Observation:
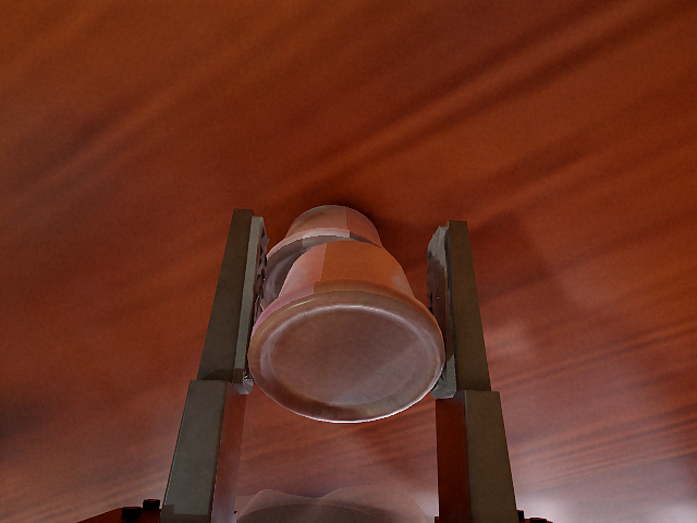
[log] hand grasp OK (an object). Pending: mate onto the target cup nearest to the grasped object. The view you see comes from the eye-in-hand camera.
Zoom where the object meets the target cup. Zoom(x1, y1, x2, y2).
zoom(120, 80, 490, 450)
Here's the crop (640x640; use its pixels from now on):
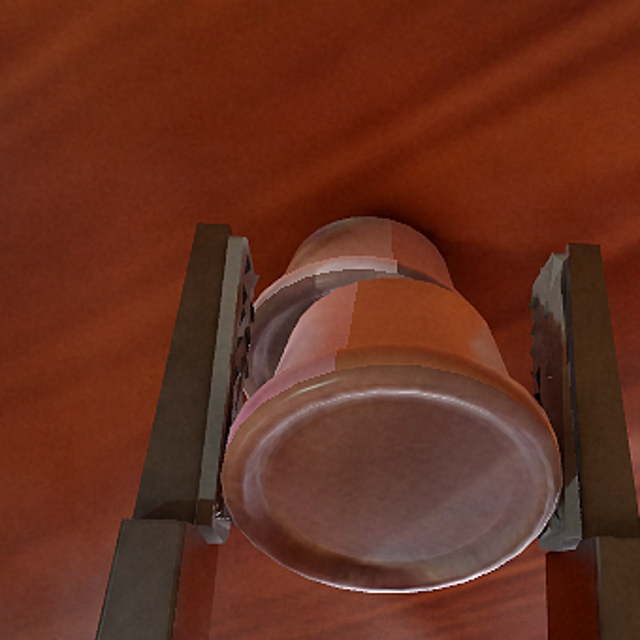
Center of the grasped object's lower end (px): [391, 358]
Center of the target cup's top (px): [362, 376]
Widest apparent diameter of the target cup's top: 255 px
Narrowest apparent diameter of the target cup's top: 187 px
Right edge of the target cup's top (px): [489, 382]
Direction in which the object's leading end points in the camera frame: [0.00, -0.61, 0.79]
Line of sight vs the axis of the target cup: 43 degrees
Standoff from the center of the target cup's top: 8.1 mm
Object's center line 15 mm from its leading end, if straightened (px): [389, 434]
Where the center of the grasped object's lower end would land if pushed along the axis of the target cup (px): [392, 323]

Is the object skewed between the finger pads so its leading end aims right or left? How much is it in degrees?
0 degrees

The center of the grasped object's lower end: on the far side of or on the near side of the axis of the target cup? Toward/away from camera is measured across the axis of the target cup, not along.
Near side
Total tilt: 1 degree
